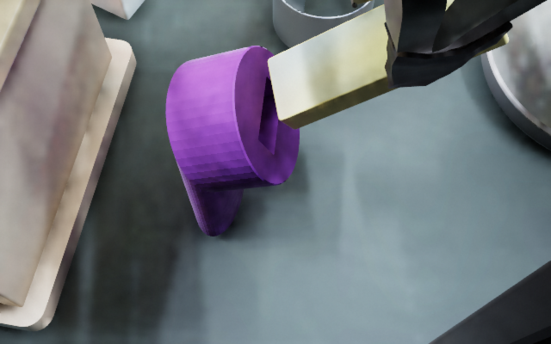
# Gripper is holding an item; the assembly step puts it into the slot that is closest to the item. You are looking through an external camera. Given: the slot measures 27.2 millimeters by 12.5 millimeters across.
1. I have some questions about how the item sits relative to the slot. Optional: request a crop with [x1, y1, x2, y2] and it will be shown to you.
[210, 0, 430, 220]
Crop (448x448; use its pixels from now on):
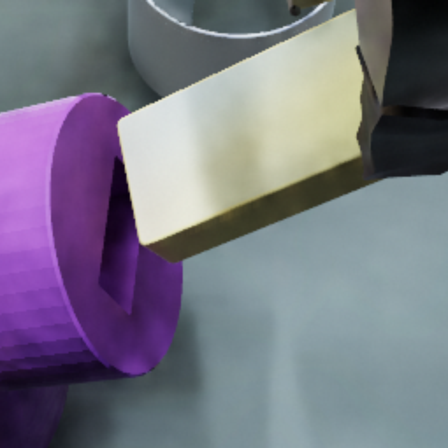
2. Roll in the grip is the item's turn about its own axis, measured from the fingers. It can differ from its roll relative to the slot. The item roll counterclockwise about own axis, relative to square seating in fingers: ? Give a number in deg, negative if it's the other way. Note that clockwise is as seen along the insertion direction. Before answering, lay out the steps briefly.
Across its leading end, its midline runs from [130, 132] to [154, 257]
Square in the fingers, that would run from [133, 134] to [151, 255]
So it's rolled about 5° counterclockwise
=> 5
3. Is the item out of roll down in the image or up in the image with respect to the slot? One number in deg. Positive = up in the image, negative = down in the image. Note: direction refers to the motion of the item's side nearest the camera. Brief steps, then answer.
Across its leading end, its midline runs from [130, 132] to [154, 257]
Matched to the slot, that would run from [136, 137] to [148, 252]
So it's rolled about 10° down in the image
=> -10
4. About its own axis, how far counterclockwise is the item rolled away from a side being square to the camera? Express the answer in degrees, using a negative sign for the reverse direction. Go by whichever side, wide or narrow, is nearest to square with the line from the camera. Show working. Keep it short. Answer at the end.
Across its leading end, its midline runs from [130, 132] to [154, 257]
Square to the camera, that would run from [112, 126] to [170, 259]
So it's rolled about 31° clockwise
=> -31
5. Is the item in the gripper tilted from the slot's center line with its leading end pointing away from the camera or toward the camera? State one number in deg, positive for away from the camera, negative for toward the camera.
-3
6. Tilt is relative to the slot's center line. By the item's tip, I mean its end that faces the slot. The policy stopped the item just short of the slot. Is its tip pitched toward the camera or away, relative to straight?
Its tip is pitched toward the camera.
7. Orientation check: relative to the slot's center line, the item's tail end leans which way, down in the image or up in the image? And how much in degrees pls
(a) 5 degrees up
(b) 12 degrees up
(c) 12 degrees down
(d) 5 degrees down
b
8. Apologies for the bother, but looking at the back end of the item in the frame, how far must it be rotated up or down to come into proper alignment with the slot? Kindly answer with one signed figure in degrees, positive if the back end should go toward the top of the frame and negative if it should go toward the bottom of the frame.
-12°
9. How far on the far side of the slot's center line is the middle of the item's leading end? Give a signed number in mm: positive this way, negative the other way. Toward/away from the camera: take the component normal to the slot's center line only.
-3.8
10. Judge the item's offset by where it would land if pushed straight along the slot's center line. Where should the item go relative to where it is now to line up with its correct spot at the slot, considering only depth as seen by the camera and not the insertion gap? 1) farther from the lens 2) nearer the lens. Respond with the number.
1
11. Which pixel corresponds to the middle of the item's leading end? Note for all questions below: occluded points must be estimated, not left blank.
[142, 193]
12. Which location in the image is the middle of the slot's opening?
[122, 234]
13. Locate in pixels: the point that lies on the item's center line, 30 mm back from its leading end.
[297, 125]
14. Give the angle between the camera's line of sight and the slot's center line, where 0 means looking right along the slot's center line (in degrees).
64 degrees
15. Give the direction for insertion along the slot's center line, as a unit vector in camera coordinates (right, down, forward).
[-0.89, 0.11, 0.45]
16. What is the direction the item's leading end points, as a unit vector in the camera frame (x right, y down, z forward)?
[-0.85, 0.32, 0.41]
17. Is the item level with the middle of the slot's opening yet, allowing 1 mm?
No
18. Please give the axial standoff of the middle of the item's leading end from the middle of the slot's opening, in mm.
7.0 mm
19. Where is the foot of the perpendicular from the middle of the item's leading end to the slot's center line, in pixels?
[157, 229]
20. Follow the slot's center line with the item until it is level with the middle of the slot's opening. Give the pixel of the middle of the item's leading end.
[107, 199]
